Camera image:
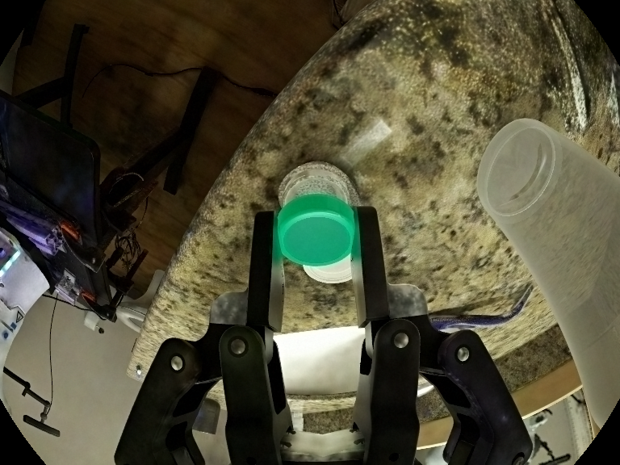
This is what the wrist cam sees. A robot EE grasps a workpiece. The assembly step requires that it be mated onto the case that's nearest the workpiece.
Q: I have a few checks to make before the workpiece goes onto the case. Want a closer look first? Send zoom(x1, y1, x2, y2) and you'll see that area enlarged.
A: zoom(240, 140, 370, 270)
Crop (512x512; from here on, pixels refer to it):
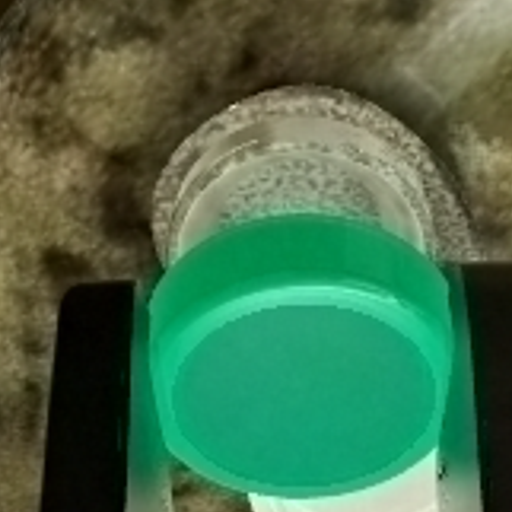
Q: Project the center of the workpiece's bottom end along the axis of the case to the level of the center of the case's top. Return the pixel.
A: (301, 293)
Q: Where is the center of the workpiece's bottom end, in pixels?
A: (302, 341)
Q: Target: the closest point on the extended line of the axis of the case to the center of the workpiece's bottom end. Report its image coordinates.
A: (301, 307)
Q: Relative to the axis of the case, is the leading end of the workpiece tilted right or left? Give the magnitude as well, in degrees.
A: left, 1 deg
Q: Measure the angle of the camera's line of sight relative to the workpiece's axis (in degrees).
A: 43 deg
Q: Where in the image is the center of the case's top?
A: (301, 261)
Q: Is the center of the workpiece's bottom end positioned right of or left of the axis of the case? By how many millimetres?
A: 0 mm
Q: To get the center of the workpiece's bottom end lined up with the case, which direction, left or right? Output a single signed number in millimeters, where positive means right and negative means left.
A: 0
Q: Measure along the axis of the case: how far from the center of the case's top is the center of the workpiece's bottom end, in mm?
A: 8 mm
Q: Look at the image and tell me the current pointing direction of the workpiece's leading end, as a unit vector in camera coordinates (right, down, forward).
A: [0.00, -0.70, 0.71]
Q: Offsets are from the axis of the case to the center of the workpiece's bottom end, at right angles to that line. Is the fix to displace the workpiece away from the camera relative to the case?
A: No
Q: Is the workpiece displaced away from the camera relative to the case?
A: Yes
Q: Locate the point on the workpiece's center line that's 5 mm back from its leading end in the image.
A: (303, 377)
